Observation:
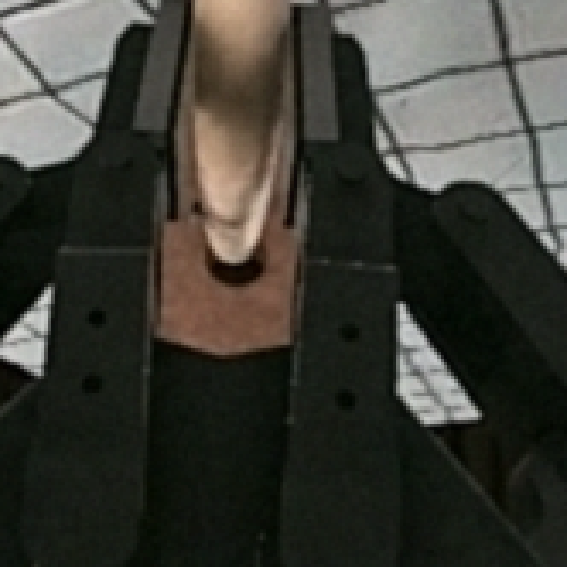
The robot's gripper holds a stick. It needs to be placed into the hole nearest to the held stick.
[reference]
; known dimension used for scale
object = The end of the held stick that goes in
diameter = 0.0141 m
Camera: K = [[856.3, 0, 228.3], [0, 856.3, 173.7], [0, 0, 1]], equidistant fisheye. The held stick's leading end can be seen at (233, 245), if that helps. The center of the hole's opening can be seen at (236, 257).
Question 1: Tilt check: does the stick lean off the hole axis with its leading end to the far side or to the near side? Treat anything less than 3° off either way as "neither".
near side
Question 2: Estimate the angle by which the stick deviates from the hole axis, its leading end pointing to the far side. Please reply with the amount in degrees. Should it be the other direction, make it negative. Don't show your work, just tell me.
-4
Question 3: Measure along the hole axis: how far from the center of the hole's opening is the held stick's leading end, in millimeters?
11 mm
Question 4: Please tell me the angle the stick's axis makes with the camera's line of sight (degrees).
32
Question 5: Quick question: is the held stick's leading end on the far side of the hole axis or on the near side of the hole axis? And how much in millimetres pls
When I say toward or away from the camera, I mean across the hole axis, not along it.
2 mm to the near side
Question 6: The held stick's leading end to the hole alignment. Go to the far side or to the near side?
far side
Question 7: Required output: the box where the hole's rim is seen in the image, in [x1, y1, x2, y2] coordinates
[204, 229, 268, 286]
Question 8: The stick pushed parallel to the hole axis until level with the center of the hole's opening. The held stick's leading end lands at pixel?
(233, 265)
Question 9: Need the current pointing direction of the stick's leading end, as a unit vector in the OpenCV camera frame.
[-0.02, 0.59, 0.80]
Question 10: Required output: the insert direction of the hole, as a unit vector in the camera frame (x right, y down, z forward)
[0.01, 0.54, 0.84]
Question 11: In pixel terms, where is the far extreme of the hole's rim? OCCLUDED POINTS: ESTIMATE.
(235, 229)
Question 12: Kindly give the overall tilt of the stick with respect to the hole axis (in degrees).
4
